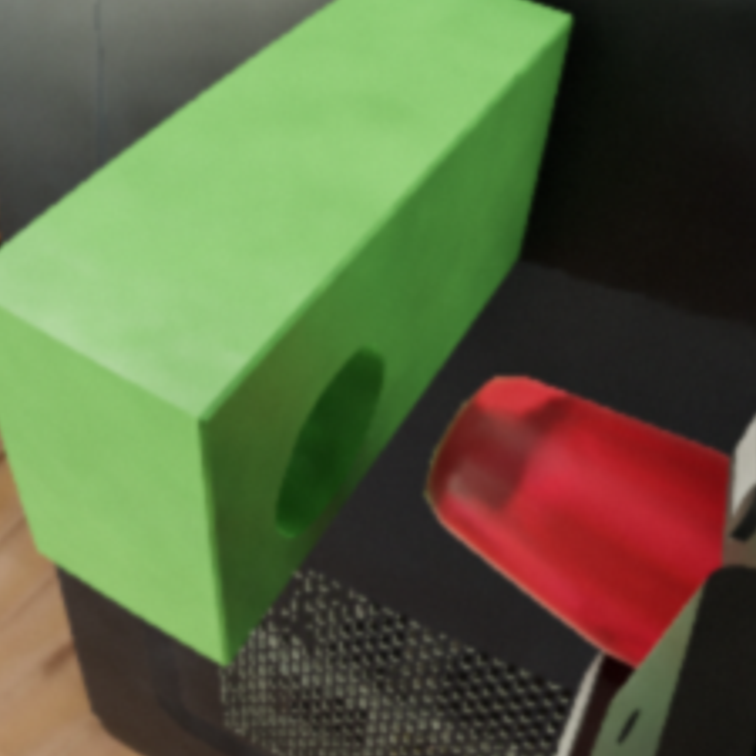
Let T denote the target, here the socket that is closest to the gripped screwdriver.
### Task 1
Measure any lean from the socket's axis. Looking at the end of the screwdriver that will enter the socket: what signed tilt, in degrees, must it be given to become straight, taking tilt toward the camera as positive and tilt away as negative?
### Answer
-6°
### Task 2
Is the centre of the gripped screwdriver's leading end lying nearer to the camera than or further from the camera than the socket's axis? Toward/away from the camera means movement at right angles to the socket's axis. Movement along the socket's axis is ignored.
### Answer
Nearer
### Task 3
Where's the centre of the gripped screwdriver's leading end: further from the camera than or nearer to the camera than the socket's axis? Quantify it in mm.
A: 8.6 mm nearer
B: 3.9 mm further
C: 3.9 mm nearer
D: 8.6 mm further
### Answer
C
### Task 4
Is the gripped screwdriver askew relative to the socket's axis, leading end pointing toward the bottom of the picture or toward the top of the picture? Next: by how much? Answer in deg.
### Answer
Up, 6°
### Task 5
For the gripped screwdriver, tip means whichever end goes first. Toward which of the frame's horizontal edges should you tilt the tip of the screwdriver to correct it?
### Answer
Toward the bottom edge
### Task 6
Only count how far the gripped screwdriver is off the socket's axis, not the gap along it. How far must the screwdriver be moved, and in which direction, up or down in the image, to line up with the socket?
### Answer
7.8 mm down
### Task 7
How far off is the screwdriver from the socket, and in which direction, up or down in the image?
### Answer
7.8 mm up
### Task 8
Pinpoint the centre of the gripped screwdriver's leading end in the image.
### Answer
[449, 430]
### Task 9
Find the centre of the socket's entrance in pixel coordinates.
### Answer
[332, 442]
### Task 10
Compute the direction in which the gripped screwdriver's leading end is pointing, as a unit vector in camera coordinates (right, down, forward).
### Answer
[-0.86, -0.49, 0.13]
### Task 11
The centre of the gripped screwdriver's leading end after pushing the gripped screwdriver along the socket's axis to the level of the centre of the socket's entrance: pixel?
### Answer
[350, 384]
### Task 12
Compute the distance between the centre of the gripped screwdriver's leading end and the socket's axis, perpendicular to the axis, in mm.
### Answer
8.7 mm
